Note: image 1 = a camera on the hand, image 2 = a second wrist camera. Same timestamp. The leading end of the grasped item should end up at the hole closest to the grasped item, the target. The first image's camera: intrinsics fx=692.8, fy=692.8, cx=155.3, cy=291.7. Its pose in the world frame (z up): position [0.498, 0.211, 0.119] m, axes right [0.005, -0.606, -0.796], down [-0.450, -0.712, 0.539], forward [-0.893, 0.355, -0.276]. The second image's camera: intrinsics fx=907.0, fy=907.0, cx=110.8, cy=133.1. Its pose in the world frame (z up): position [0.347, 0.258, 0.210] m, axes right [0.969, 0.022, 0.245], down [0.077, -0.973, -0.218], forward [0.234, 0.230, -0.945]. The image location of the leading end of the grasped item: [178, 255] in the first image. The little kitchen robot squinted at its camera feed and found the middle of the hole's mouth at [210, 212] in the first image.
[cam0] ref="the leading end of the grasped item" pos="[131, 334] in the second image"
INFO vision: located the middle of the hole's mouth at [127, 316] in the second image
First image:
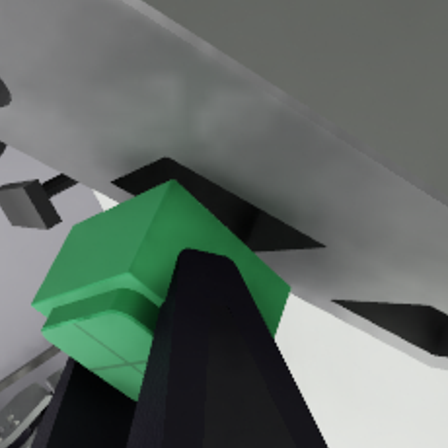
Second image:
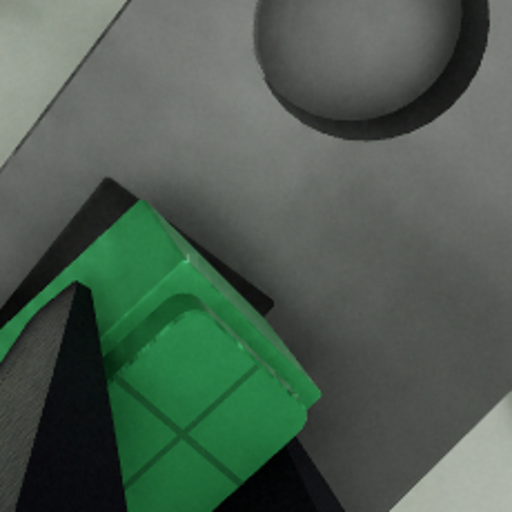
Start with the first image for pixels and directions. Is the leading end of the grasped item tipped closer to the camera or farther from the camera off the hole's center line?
farther
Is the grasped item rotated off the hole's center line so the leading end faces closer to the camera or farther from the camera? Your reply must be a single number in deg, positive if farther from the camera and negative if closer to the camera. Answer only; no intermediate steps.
21
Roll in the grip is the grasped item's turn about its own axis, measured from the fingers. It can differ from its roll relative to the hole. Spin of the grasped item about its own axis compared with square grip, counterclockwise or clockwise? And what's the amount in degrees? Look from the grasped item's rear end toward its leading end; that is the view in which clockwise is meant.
clockwise, 10°
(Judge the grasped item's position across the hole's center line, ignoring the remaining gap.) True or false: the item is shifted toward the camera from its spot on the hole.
True
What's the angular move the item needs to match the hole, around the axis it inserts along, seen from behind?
11 degrees counterclockwise
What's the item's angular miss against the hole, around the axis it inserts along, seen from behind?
11 degrees clockwise
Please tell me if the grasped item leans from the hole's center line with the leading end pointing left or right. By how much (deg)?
0°
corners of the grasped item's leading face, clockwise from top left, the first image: [71, 225], [173, 178], [293, 288], [181, 314]
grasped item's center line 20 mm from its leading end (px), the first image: [138, 344]
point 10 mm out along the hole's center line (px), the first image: [189, 259]
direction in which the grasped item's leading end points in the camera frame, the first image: [0.36, -0.81, 0.47]
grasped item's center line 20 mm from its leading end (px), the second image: [172, 415]
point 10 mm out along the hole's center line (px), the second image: [122, 344]
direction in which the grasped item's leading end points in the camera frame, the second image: [-0.25, -0.33, 0.91]
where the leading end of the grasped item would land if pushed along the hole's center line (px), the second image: [136, 305]
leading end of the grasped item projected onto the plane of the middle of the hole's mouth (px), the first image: [199, 206]
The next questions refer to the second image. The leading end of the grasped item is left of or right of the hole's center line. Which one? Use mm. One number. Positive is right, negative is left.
1.0
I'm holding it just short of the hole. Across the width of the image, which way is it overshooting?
To the right.
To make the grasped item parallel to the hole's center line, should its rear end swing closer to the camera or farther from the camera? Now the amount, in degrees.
closer, 3°
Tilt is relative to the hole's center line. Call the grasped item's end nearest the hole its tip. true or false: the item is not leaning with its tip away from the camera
true
